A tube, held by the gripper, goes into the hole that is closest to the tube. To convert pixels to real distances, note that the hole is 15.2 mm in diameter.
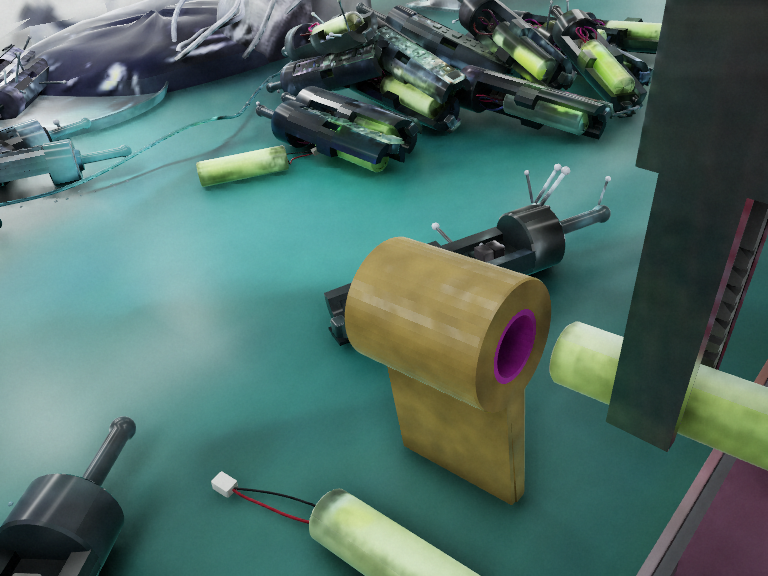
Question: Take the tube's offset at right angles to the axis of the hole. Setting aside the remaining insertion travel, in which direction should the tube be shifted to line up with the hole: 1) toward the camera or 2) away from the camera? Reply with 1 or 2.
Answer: 1
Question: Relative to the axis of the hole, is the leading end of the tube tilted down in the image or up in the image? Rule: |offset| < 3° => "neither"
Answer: neither
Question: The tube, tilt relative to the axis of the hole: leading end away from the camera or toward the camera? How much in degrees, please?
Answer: toward, 1°
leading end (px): (562, 350)
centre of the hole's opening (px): (515, 346)
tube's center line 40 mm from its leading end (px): (756, 424)
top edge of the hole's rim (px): (527, 315)
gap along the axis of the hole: 10 mm
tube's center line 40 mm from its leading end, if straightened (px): (756, 423)
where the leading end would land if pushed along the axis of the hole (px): (523, 335)
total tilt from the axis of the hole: 1°
